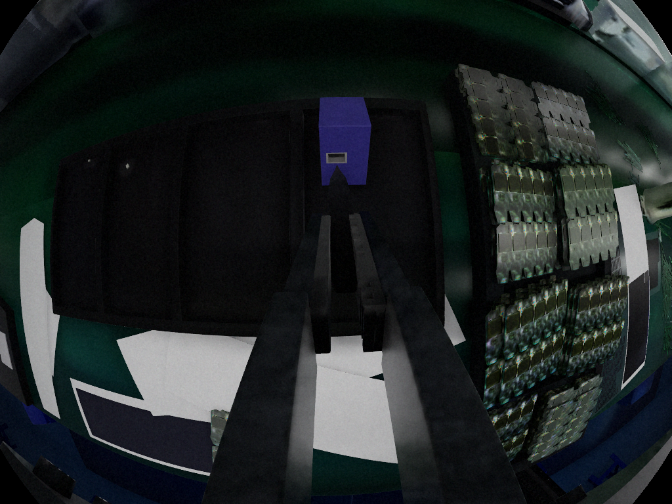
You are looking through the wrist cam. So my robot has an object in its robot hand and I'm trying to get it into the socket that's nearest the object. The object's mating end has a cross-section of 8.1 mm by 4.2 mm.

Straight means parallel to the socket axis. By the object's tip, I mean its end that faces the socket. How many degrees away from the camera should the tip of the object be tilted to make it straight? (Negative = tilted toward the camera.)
-24.4°
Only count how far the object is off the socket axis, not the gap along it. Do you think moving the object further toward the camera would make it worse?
No
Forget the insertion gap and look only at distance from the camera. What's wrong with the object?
Too far from the camera.
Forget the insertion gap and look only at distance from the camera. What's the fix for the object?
Move it toward the camera.
